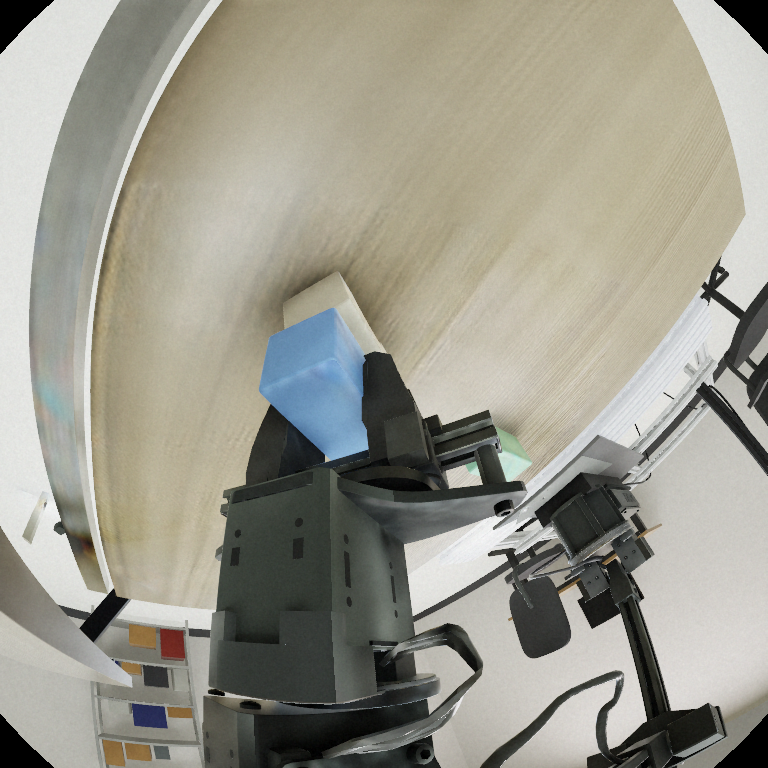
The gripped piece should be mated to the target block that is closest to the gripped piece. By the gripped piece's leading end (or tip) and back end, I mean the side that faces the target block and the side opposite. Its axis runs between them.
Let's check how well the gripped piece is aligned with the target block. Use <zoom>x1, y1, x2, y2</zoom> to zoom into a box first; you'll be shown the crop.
<zoom>160, 230, 420, 490</zoom>
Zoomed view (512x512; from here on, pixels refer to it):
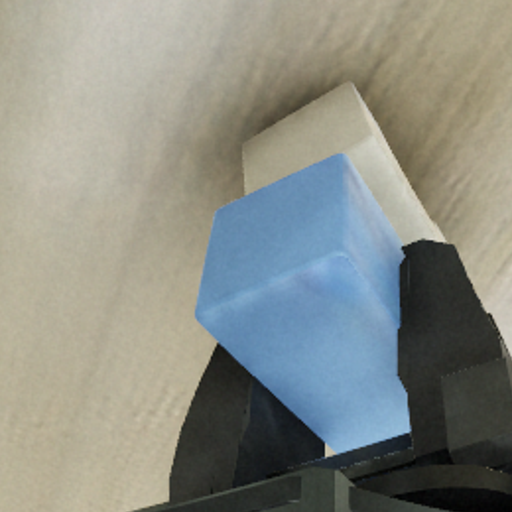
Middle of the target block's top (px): (381, 276)
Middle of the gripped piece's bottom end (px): (352, 282)
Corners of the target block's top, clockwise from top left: (244, 211), (376, 134), (490, 327), (385, 382)
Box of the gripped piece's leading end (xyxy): [211, 146, 468, 381]
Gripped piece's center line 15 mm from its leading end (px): (353, 337)
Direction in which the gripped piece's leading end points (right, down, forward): [-0.11, -0.72, 0.69]
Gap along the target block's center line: 4.4 mm
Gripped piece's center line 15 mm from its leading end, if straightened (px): (365, 330)
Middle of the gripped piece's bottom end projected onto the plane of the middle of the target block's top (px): (348, 269)
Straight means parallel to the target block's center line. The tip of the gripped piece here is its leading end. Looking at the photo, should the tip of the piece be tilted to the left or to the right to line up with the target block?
To the left.
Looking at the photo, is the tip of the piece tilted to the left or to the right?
To the right.
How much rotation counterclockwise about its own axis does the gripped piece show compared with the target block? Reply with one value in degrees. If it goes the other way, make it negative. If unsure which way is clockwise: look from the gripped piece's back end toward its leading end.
-0.5
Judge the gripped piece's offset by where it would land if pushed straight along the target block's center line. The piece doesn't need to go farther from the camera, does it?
Yes, it does.
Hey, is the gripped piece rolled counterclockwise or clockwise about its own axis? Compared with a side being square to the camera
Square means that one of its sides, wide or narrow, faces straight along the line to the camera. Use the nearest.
Counterclockwise
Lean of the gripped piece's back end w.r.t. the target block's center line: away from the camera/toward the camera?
Away
